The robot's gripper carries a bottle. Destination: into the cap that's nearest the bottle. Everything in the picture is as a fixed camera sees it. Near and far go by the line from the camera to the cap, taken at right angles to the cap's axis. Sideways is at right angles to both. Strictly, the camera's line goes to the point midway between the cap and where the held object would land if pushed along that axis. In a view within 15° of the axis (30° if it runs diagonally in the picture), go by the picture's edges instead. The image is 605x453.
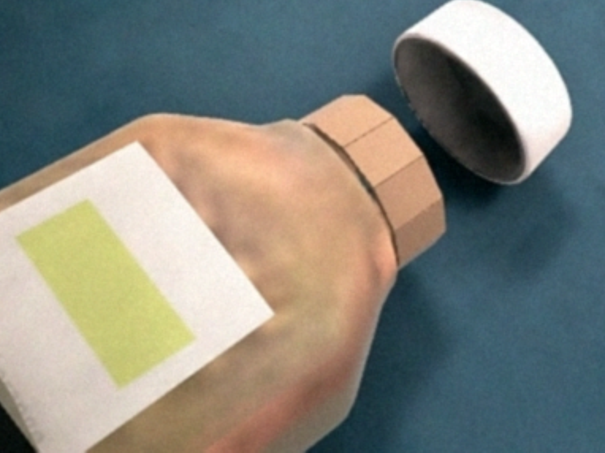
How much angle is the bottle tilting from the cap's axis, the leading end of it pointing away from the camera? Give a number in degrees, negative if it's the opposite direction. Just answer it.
6
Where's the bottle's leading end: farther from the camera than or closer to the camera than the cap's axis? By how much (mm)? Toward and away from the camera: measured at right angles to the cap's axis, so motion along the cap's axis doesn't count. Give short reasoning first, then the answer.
Leading end at [388, 170], cap at [456, 112]
Gap along the axis ≈ 20.9 mm
Pushed straight in, it lands at [458, 109]
Its miss has a component of 3.3 px closer to the camera
Scale that way ≈ 1.88 px/mm
Offset = 3.3 / 1.88 = 1.8 mm
So: 1.8 mm closer
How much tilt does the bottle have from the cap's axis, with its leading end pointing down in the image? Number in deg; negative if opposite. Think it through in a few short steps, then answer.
Leading end at [388, 170]
50 mm back along its center line: [159, 318]
If it were straight, that would be at [181, 351]
The difference has a component of 38.1 px up in the image
At about 5.75 px/mm, that's 38.1 / 5.75 = 6.6 mm
Its rear end leans asin(6.6 / 50) = 8° that way, so its leading end points down in the image
So: 8
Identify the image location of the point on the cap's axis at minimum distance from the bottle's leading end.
[387, 173]
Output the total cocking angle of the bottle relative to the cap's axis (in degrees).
9
